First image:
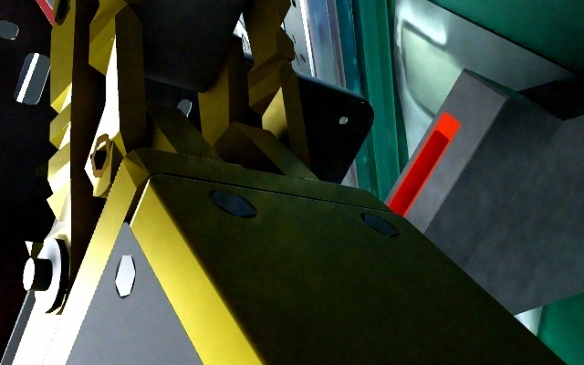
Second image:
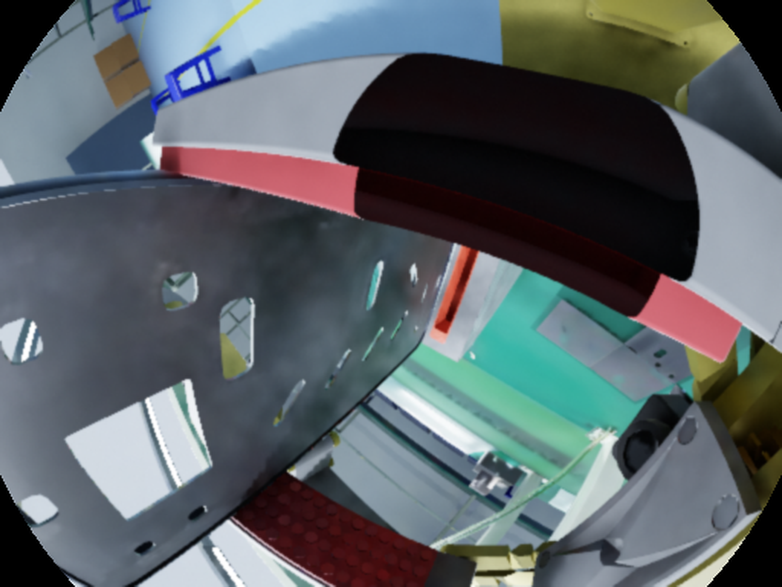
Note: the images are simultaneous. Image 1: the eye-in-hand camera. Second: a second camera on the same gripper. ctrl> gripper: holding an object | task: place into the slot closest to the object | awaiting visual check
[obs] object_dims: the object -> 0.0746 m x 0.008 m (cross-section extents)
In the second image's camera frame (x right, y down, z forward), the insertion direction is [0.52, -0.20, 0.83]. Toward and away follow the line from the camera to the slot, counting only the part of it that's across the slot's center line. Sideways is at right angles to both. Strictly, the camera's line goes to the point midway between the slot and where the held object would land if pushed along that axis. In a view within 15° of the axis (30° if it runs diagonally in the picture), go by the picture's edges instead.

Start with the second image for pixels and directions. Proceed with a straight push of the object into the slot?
Not yet. Swing the object's rear end 3 degrees toward the top of the picture and 3 degrees away from the viewer, pivoting on its leading end. Shift the object 4.7 mm toward the bottom of the picture and 1.1 mm toward the viewer. Then guide it straight in.
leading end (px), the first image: (331, 189)
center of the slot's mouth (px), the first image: (393, 215)
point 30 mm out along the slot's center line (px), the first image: (333, 200)
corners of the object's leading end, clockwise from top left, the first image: (366, 107), (378, 116), (297, 266), (288, 254)
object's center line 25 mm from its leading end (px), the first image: (277, 177)
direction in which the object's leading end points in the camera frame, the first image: [0.79, 0.18, 0.58]
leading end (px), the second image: (436, 276)
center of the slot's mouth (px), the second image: (461, 275)
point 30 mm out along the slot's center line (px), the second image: (442, 284)
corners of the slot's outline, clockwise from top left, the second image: (474, 209), (490, 215), (446, 334), (433, 327)
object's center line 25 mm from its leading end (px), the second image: (416, 287)
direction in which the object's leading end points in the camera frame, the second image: [0.45, -0.23, 0.86]
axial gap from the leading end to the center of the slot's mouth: 30.5 mm
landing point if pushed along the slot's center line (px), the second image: (456, 268)
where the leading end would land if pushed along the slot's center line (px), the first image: (391, 205)
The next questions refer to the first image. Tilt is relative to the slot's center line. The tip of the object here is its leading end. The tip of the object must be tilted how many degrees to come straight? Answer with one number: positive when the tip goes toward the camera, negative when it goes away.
+4°
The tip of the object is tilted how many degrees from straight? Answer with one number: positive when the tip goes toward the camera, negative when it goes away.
-4°
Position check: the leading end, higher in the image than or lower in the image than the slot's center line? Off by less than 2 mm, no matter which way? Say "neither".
higher
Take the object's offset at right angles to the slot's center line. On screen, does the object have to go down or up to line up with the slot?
Down
